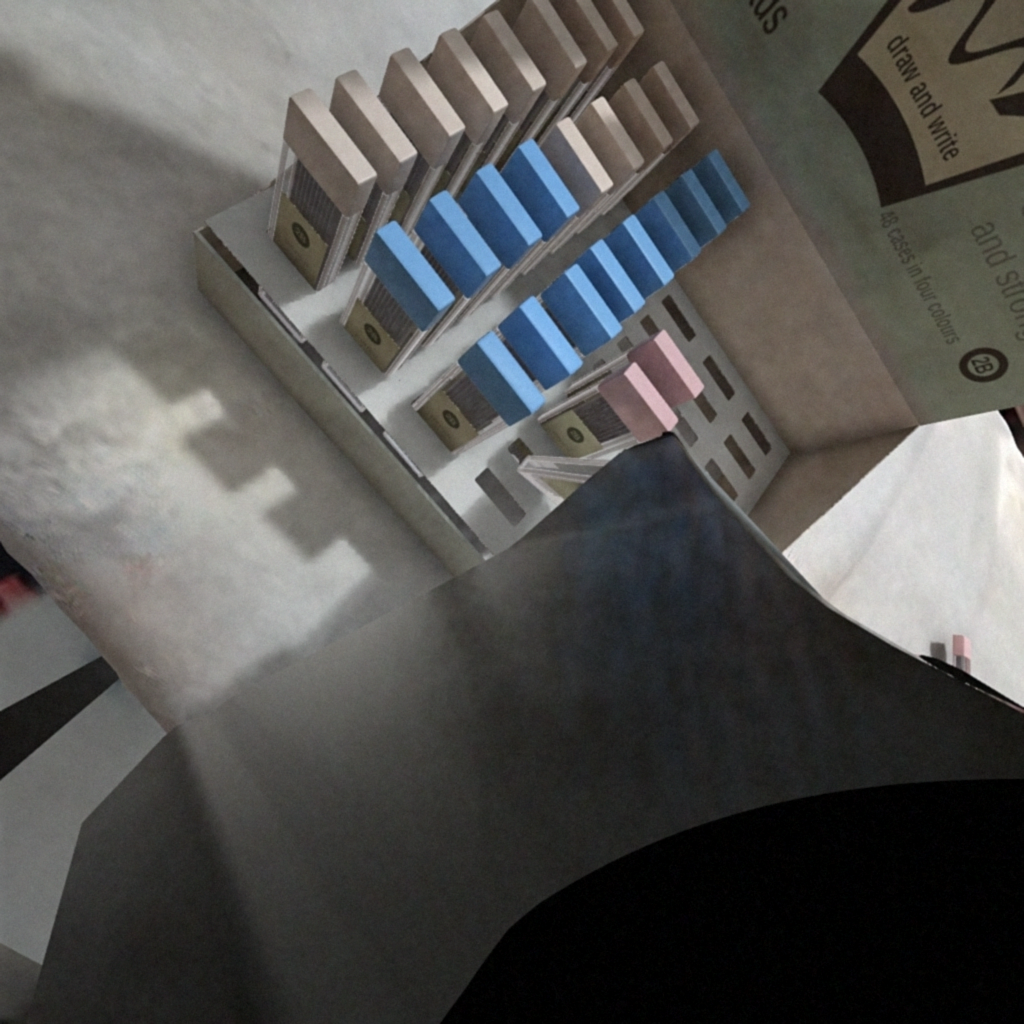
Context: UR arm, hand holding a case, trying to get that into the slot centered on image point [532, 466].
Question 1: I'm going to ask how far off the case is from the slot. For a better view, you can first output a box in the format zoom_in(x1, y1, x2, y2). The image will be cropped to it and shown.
zoom_in(450, 390, 620, 560)
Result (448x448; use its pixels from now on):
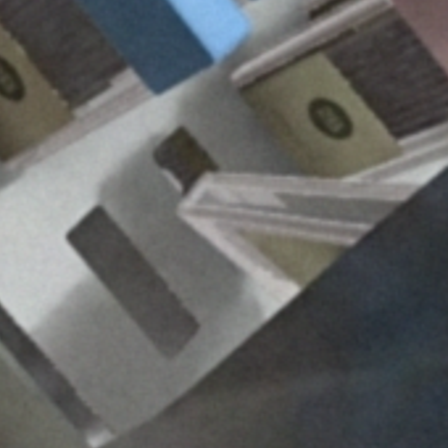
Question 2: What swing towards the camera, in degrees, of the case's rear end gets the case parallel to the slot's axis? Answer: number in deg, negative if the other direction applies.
-14
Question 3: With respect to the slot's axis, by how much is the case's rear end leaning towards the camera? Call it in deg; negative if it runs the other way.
+14
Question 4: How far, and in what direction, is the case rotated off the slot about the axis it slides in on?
11 degrees counterclockwise
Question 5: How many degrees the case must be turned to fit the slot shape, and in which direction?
11° clockwise
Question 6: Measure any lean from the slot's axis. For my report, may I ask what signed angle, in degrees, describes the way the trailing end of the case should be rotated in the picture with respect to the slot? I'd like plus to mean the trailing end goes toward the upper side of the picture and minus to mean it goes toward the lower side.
+9°
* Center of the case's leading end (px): (250, 245)
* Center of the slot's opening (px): (216, 200)
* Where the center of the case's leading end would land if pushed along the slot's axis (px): (221, 254)
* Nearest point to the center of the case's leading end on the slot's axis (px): (244, 189)
